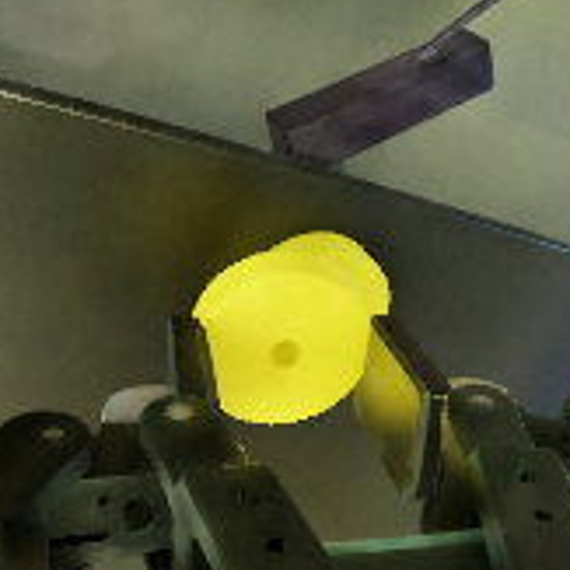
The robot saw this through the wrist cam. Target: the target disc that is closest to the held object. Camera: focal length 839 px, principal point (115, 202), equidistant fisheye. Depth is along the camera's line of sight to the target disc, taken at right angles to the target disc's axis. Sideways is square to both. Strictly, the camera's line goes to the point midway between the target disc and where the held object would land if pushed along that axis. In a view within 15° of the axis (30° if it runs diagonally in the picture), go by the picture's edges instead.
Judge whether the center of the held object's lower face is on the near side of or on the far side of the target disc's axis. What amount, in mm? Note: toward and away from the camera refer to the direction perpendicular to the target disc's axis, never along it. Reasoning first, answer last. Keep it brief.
Leading end at (276, 325), target disc at (321, 324)
Gap along the axis ≈ 6.9 mm
Pushed straight on, it lands at (263, 306)
Its miss has a component of 47.1 px to the near side
Scale that way ≈ 3.26 px/mm
Offset = 47.1 / 3.26 = 14.4 mm
Answer: 14.4 mm to the near side
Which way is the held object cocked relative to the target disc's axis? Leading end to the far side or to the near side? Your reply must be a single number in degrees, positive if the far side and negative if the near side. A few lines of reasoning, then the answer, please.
Leading end at (276, 325)
10 mm back along its center line: (284, 352)
If it were straight, that would be at (295, 354)
The difference has a component of 6.6 px to the near side
At about 3.47 px/mm, that's 6.6 / 3.47 = 1.9 mm
Its tail end leans asin(1.9 / 10) = 11° that way, so its leading end points to the far side
Answer: 11
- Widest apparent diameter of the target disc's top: 160 px
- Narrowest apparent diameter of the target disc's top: 111 px
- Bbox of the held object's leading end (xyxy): [189, 248, 360, 394]
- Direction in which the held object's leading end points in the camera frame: [-0.01, -0.41, 0.91]
